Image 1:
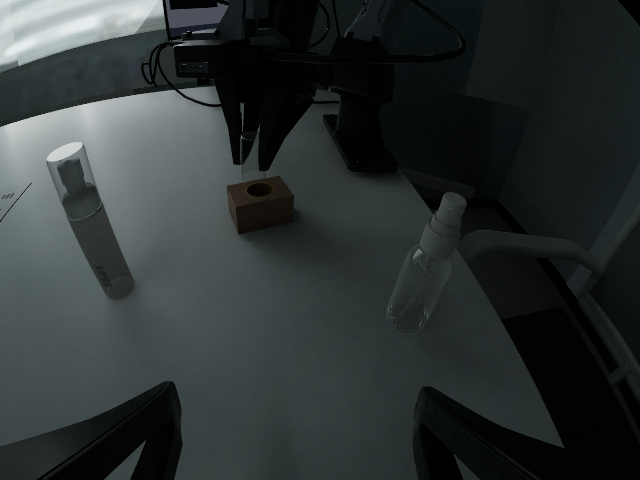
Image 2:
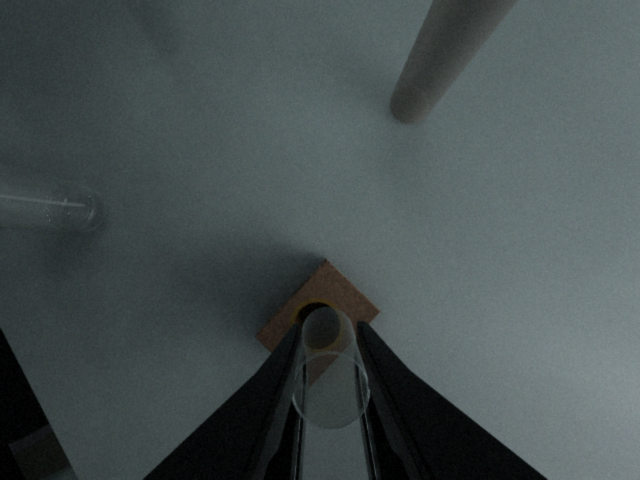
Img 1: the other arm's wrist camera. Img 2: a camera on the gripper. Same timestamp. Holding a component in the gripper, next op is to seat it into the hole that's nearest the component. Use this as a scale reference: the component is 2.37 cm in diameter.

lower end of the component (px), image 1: (253, 176)
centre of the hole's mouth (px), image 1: (259, 189)
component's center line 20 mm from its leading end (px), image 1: (253, 156)
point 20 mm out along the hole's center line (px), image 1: (259, 171)
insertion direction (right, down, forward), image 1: [-0.08, 0.75, 0.65]
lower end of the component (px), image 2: (327, 331)
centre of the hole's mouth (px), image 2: (317, 325)
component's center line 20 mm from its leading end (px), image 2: (328, 354)
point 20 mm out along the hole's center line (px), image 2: (316, 340)
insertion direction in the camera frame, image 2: [0.01, 0.04, 1.00]
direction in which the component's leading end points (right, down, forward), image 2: [0.02, -0.02, 1.00]
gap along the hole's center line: 14 mm
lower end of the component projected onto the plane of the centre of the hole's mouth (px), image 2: (327, 322)
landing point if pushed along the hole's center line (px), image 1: (254, 189)
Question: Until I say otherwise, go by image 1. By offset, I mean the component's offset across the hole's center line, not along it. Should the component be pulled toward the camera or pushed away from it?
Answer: pulled
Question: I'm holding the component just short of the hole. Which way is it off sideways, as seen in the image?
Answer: Left.
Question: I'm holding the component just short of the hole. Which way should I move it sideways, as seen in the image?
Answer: Right.
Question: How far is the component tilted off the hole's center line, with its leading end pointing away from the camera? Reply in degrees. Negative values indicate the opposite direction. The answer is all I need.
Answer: -3
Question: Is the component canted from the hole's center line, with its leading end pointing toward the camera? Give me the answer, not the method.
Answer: yes
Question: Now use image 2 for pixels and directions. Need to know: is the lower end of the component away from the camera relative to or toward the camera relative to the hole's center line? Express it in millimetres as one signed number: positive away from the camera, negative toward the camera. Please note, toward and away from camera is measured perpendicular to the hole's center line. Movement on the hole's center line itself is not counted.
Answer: -2
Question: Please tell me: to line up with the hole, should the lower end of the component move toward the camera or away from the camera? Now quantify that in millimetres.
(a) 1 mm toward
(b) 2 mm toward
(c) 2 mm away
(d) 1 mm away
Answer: c
